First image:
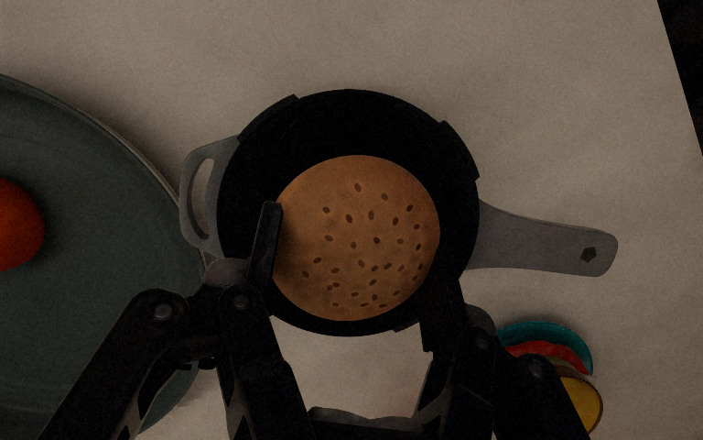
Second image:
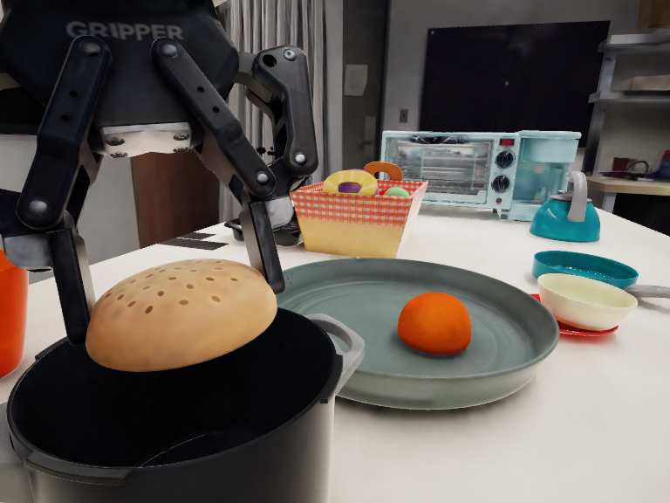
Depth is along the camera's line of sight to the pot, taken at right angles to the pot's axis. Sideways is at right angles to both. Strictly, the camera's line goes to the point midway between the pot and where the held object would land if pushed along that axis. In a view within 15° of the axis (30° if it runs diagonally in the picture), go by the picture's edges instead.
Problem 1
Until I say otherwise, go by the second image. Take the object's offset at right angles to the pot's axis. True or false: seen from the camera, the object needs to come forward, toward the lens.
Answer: False

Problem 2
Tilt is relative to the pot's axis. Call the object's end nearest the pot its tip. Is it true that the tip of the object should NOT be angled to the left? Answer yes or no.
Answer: no

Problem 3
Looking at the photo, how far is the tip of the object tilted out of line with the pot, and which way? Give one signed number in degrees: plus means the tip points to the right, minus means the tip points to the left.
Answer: 5°

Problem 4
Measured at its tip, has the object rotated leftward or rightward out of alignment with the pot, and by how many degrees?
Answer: Rightward, 5°
